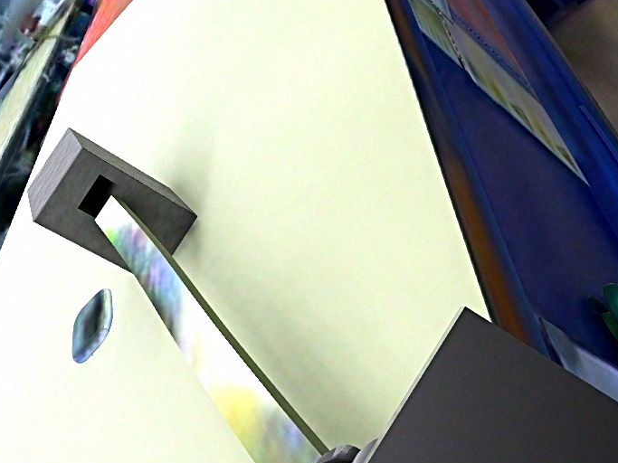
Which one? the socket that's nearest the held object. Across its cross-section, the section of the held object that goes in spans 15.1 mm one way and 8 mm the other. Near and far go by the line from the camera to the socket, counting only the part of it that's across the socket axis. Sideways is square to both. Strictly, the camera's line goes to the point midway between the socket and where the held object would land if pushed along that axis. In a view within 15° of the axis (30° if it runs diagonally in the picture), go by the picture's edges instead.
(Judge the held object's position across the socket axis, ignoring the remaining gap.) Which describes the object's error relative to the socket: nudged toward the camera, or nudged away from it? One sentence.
It's nudged away from the camera.

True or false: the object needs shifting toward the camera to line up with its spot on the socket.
True

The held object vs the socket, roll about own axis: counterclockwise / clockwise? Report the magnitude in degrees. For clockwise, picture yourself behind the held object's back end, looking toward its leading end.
2° clockwise

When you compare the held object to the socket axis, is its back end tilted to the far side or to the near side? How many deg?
6° to the far side

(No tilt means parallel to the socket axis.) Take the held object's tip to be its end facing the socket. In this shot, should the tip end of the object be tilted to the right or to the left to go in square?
It should be tilted to the right.

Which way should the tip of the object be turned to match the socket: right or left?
Right

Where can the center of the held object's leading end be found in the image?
(109, 211)

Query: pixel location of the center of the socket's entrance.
(99, 197)

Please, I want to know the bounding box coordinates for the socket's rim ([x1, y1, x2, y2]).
[77, 174, 121, 220]

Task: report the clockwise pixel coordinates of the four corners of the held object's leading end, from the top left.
(111, 195), (123, 202), (106, 226), (94, 220)

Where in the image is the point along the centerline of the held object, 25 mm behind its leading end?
(125, 231)

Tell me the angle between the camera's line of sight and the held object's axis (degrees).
29

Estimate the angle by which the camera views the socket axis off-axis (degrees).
21

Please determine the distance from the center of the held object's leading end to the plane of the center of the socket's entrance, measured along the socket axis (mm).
7.3

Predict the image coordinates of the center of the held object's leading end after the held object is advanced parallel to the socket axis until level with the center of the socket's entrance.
(106, 206)

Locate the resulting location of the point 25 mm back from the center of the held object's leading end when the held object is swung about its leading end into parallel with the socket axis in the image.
(119, 228)

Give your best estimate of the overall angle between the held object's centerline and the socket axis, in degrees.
8
